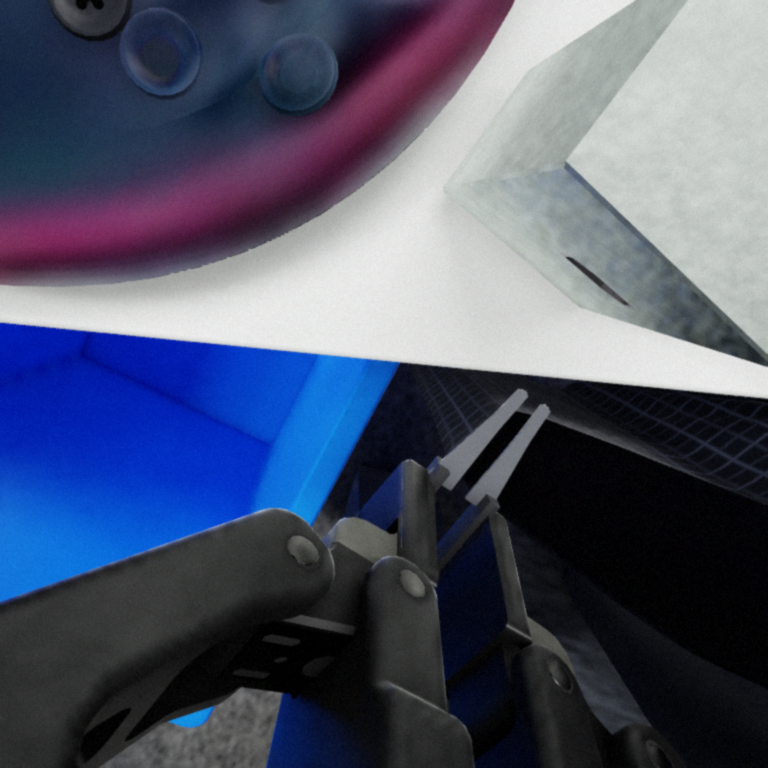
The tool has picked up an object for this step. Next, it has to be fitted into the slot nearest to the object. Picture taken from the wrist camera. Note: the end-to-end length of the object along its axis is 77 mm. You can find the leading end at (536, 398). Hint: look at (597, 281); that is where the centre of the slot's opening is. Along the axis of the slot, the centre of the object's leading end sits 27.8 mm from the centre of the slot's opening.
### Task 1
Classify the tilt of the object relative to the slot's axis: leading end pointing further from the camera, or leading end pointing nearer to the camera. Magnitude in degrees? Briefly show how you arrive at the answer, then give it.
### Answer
Leading end at (536, 398)
30 mm back along its center line: (451, 500)
If it were straight, that would be at (450, 503)
The difference has a component of 2.1 px further from the camera
At about 1.07 px/mm, that's 2.1 / 1.07 = 2.0 mm
Its tail end leans asin(2.0 / 30) = 4° that way, so its leading end points nearer to the camera
=> Nearer, 4°
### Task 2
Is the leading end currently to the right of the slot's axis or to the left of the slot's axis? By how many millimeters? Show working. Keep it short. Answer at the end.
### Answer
Leading end at (536, 398), slot at (597, 281)
Gap along the axis ≈ 27.8 mm
Pushed straight in, it lands at (621, 293)
Its miss has a component of 25.9 px to the right
Scale that way ≈ 4.84 px/mm
Offset = 25.9 / 4.84 = 5.4 mm
=> Right, 5.4 mm
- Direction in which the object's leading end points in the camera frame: [0.58, -0.79, -0.21]
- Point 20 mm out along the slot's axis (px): (538, 355)
